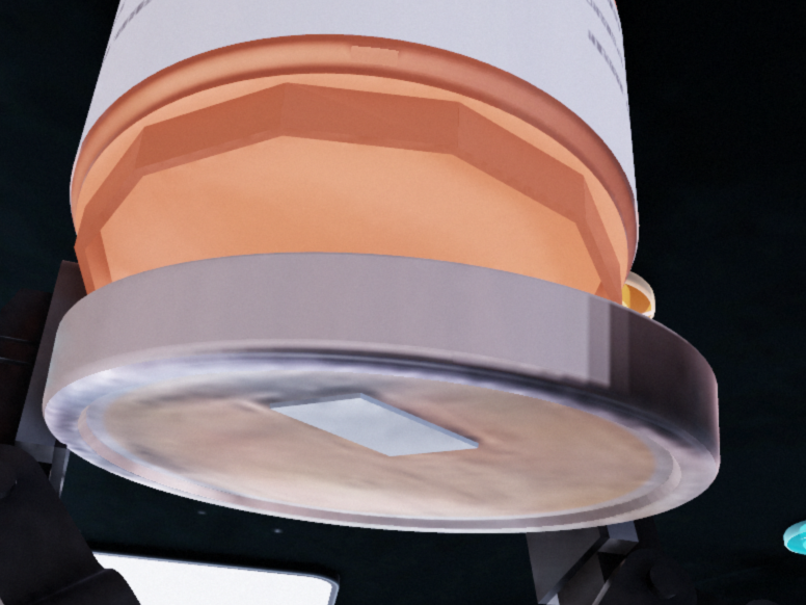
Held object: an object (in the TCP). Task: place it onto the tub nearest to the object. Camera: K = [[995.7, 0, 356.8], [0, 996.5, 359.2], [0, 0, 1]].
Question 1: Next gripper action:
Tilt the object's tail end 10° to the near side, pivoting on its leading end. Shift the object 5.9 mm left and 4.5 mm to the far side. Then guide it straight on.
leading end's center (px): [381, 393]
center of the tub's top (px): [345, 316]
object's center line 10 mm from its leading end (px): [375, 465]
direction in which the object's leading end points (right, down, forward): [0.09, -0.94, 0.34]
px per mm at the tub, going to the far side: 3.7
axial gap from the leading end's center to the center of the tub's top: 14.8 mm
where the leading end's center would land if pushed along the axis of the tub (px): [387, 302]
